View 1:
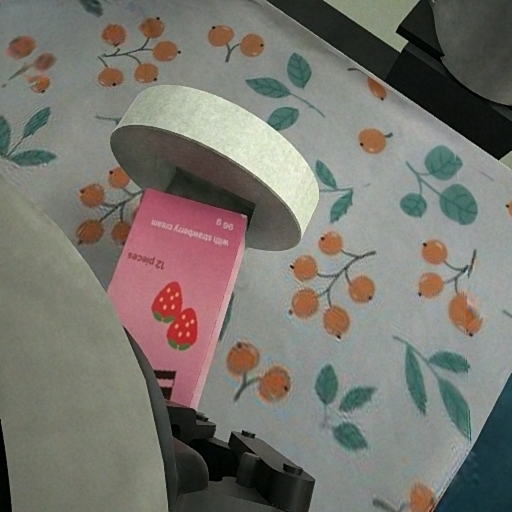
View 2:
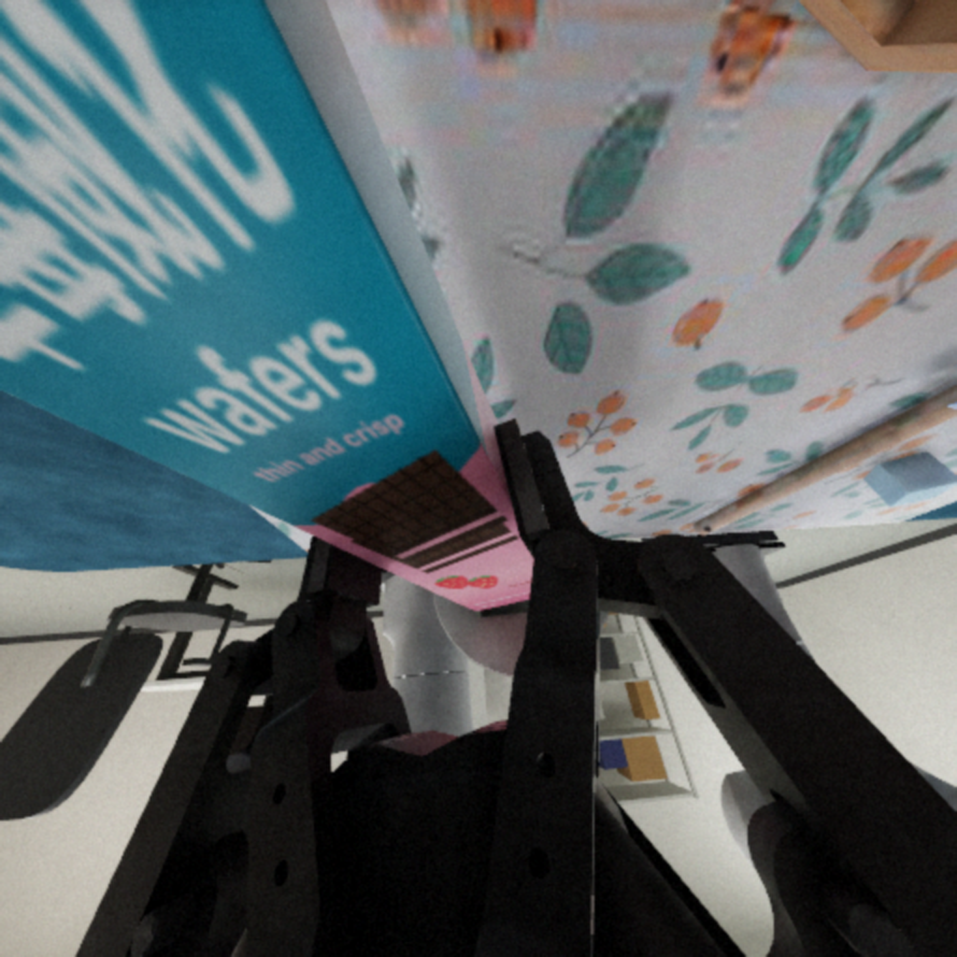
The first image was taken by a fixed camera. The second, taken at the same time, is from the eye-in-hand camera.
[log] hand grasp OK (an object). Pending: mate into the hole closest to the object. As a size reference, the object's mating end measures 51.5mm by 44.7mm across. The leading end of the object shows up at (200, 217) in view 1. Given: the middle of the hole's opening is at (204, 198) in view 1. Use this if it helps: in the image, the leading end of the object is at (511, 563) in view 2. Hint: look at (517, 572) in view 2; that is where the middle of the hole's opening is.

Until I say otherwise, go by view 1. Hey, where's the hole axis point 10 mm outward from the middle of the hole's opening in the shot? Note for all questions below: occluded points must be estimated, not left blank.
(196, 214)
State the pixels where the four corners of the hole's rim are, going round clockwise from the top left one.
(154, 154), (255, 204), (246, 234), (163, 194)
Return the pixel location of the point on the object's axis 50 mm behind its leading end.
(169, 307)
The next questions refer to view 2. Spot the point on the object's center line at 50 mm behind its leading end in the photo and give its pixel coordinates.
(484, 533)
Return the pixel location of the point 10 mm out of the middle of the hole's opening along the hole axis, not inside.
(515, 567)
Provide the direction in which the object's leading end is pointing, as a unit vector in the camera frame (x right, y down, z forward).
[0.34, 0.51, 0.79]
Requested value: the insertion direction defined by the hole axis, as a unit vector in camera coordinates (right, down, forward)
[0.19, 0.54, 0.82]
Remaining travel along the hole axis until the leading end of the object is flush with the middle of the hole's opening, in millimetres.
9.3 mm
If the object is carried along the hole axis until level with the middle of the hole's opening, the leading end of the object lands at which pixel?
(512, 568)
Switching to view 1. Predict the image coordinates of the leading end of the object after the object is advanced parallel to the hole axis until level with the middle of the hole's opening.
(208, 202)
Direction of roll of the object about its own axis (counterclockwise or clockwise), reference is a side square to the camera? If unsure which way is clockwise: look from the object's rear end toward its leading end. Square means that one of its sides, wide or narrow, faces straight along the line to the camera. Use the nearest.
Counterclockwise
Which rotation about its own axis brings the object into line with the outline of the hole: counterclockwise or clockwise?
Clockwise
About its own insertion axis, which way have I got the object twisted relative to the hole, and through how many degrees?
Counterclockwise, through 5 degrees.
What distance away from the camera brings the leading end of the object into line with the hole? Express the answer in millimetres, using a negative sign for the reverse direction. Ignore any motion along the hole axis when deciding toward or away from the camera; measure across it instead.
-2.5
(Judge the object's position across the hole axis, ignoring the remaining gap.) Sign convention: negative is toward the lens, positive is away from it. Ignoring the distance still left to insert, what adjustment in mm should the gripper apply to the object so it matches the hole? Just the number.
-2.5
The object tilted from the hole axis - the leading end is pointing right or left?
Left
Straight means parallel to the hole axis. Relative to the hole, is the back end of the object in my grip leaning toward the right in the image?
Yes
